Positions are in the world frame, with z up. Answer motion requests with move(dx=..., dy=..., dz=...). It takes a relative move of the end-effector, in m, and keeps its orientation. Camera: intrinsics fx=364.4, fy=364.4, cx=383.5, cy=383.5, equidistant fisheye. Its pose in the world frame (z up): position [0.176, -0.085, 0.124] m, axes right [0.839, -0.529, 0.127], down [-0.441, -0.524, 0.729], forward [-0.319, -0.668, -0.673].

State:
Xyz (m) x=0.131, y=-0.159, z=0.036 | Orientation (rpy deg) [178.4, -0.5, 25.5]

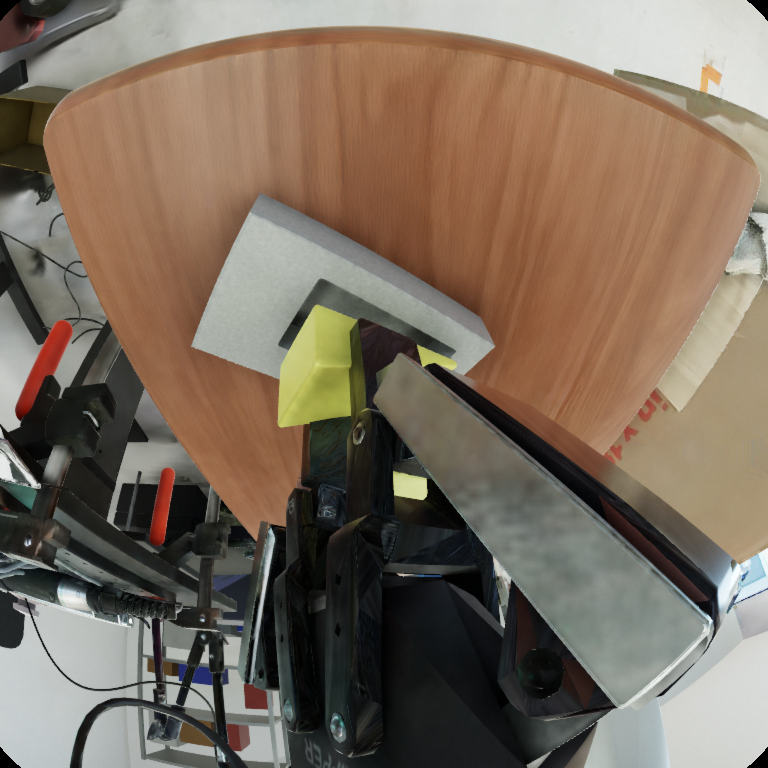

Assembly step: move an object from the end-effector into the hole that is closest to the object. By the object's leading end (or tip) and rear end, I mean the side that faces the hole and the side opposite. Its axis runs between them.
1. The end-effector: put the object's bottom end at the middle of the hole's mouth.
move(dx=0.000, dy=-0.001, dz=-0.009)
